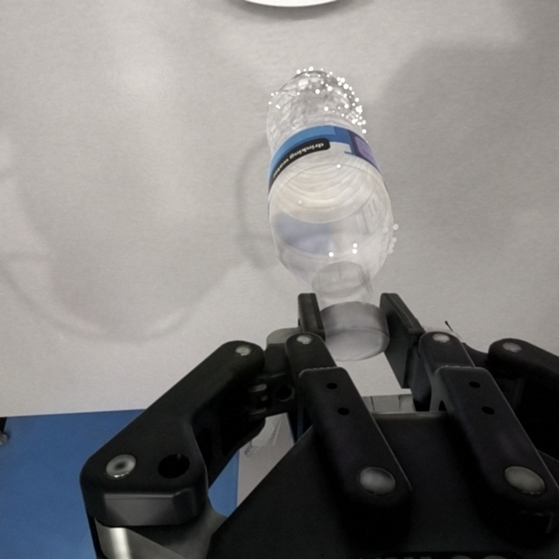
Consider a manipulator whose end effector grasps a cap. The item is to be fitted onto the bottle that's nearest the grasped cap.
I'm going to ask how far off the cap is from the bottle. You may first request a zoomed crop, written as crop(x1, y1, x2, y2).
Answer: crop(300, 260, 420, 380)
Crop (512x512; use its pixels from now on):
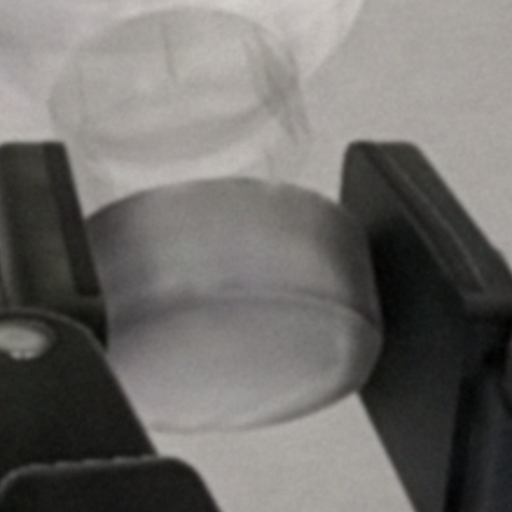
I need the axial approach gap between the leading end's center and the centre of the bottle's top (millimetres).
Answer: 8 mm
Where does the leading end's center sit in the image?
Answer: [206, 256]
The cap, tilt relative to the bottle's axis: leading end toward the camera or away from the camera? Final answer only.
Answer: Toward
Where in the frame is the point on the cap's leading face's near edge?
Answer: [190, 174]
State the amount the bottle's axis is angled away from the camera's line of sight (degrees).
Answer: 47 deg
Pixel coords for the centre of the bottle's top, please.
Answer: [185, 165]
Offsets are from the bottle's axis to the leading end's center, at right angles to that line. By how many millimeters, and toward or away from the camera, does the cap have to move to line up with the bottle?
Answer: 4 mm toward the camera.
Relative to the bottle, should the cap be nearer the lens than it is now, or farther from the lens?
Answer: Nearer
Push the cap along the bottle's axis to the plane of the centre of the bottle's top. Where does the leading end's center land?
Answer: [195, 195]
